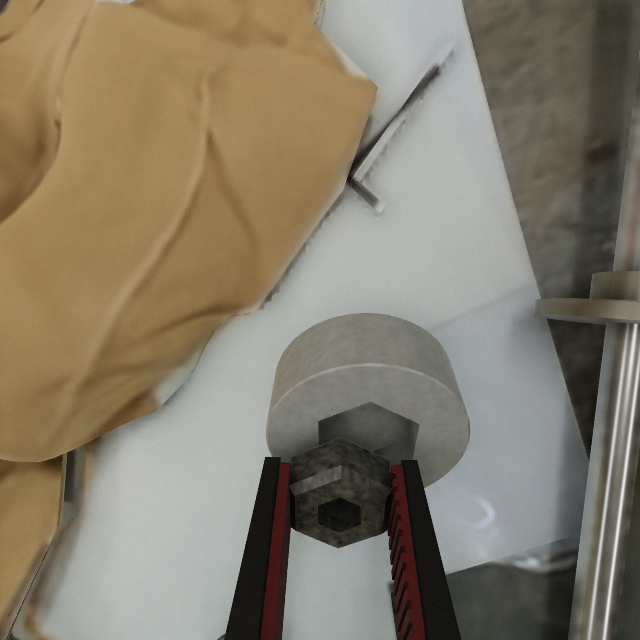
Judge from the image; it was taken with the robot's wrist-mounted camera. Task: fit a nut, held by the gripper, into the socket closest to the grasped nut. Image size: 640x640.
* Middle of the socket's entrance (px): (366, 442)
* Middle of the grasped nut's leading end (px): (339, 474)
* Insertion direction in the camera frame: [0.03, -0.57, 0.82]
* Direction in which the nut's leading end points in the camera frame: [0.03, -0.46, 0.89]
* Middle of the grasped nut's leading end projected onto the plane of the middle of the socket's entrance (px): (339, 463)
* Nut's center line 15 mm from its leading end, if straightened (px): (339, 518)
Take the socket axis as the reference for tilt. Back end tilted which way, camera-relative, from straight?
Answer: Toward the camera.
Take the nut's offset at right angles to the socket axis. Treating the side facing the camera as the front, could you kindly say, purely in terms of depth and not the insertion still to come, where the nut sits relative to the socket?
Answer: Behind it
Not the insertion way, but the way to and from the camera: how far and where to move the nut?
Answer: 10.4 mm closer to the camera
